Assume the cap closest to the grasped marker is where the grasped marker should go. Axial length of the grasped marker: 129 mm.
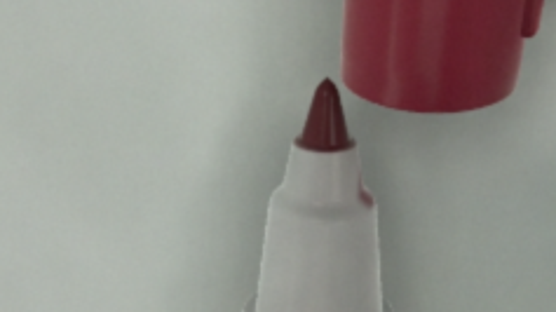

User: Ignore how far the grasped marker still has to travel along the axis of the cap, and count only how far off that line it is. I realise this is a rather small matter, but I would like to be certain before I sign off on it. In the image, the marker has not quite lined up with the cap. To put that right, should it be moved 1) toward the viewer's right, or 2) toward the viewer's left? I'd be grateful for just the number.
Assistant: 1
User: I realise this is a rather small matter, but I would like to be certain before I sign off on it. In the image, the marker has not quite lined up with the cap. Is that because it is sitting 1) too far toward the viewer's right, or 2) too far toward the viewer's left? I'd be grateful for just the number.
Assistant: 2
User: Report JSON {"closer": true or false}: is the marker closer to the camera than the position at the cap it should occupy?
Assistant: {"closer": false}
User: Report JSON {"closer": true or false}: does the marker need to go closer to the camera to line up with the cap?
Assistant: {"closer": true}
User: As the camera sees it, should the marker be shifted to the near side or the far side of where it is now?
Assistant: the near side
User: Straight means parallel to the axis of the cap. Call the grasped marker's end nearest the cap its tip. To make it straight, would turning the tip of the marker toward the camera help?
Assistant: Yes
